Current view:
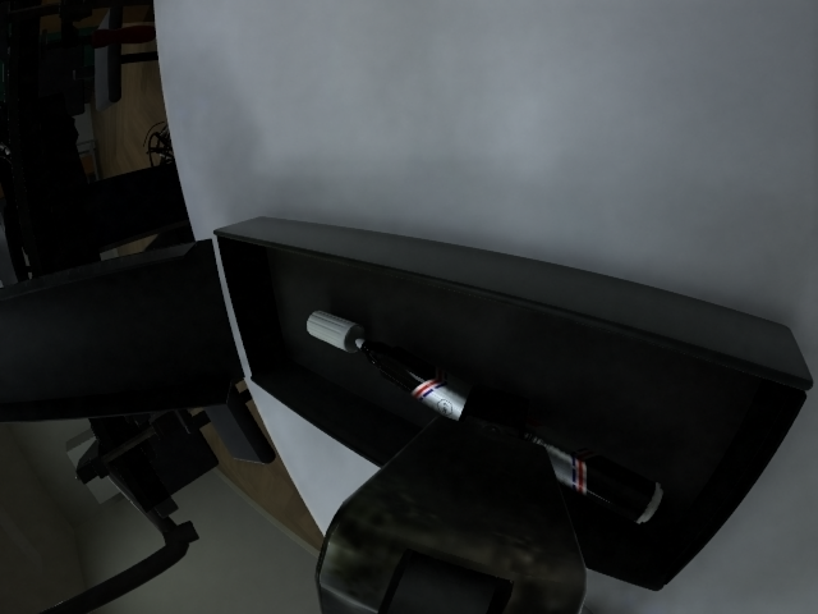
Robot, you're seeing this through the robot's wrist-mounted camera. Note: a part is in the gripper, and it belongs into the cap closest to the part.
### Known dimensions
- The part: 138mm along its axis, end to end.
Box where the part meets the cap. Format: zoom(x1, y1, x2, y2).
zoom(310, 280, 440, 410)
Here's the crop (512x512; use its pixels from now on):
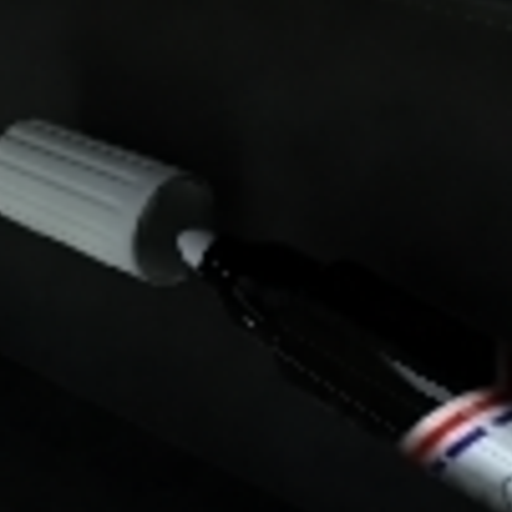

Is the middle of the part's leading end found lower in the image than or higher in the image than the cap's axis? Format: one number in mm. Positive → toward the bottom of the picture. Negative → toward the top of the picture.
+0.5

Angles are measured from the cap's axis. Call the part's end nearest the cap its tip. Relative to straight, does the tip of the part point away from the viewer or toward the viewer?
toward

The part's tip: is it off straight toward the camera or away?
Toward, by 4.5°.

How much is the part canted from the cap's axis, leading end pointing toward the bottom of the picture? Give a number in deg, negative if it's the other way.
-7.8

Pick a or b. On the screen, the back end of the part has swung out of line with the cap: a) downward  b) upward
a

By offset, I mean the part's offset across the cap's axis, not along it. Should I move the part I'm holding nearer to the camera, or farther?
I should move it farther.

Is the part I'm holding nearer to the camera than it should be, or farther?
It's nearer than it should be.
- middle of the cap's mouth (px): [177, 230]
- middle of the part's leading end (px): [181, 236]
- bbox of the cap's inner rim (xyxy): [141, 182, 212, 277]
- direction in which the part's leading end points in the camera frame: [-0.77, -0.38, 0.51]
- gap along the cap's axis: 2.3 mm
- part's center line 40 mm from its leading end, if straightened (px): [473, 351]
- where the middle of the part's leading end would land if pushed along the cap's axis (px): [167, 230]
